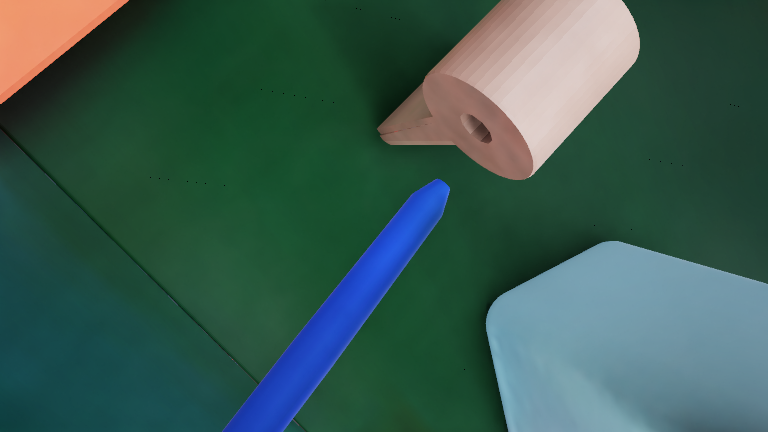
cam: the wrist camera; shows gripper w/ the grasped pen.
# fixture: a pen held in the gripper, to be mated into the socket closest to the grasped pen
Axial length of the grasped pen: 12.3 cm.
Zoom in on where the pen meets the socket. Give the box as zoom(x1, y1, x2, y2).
zoom(300, 80, 590, 370)
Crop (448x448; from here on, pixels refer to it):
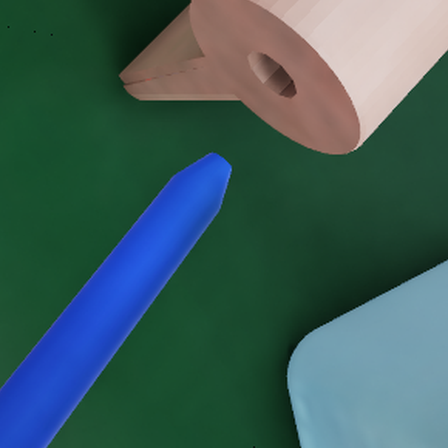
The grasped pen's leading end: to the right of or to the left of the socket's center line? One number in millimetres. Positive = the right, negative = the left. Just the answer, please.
2.6
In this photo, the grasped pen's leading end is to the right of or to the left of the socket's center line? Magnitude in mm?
right, 2.6 mm
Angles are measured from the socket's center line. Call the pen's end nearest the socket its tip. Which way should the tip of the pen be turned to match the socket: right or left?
Right
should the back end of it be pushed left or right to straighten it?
left
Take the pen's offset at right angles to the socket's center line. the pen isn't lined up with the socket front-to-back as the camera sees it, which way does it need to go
back, away from the camera
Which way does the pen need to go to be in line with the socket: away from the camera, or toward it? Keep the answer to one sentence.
It needs to go away from the camera.
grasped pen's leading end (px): (220, 161)
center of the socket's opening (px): (272, 74)
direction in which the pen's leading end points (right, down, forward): [0.60, -0.76, 0.26]
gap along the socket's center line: 13.5 mm
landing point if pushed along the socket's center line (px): (295, 81)
